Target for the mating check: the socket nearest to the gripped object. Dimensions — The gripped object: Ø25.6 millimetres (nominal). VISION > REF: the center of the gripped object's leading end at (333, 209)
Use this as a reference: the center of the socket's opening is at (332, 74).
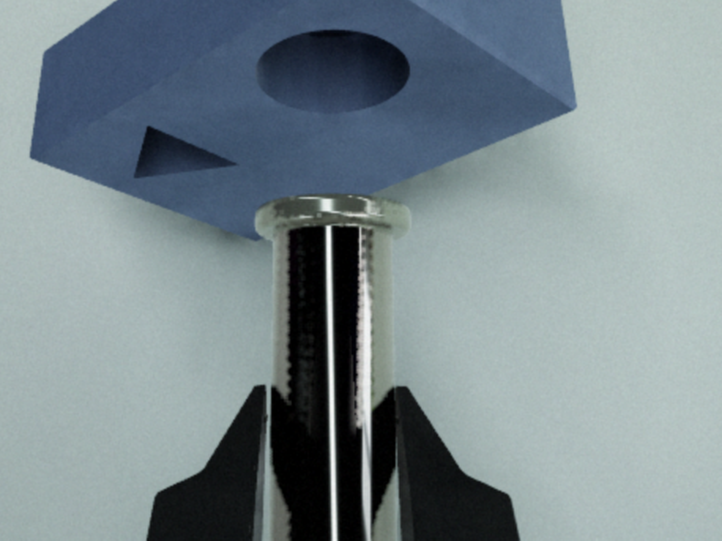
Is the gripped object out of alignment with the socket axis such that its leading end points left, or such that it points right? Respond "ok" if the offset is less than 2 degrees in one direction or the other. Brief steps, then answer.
Leading end at (333, 209)
50 mm back along its center line: (332, 530)
If it were straight, that would be at (339, 528)
The difference has a component of 6.8 px left
At about 6.78 px/mm, that's 6.8 / 6.78 = 1.0 mm
Its rear end leans asin(1.0 / 50) = 1° that way, so its leading end points right
=> ok
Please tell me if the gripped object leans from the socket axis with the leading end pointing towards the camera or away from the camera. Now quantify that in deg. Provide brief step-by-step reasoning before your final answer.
If it were straight, the gripped object would be seen about 65° from end-on
It's seen about 78° from end-on
Its rear end leans 78 - 65 = 13° away from the camera, so its leading end points towards the camera
=> Towards, 13 degrees
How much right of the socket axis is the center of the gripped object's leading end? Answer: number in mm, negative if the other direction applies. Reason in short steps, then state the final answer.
Leading end at (333, 209), socket at (332, 74)
Gap along the axis ≈ 25.1 mm
Pushed straight in, it lands at (330, 79)
Its miss has a component of 2.0 px left
Scale that way ≈ 5.69 px/mm
Offset = 2.0 / 5.69 = 0.4 mm
=> -0.4
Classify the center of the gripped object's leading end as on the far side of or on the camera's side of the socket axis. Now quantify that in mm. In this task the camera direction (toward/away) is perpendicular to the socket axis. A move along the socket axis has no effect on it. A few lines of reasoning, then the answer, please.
Leading end at (333, 209), socket at (332, 74)
Gap along the axis ≈ 25.1 mm
Pushed straight in, it lands at (330, 79)
Its miss has a component of 5.6 px away from the camera
Scale that way ≈ 3.04 px/mm
Offset = 5.6 / 3.04 = 1.8 mm
=> Far side, 1.8 mm
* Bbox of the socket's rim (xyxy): [255, 29, 409, 113]
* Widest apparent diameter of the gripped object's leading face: 155 px
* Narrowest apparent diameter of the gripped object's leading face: 33 px
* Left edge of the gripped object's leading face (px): (255, 209)
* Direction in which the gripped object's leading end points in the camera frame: [0.00, -0.97, 0.26]
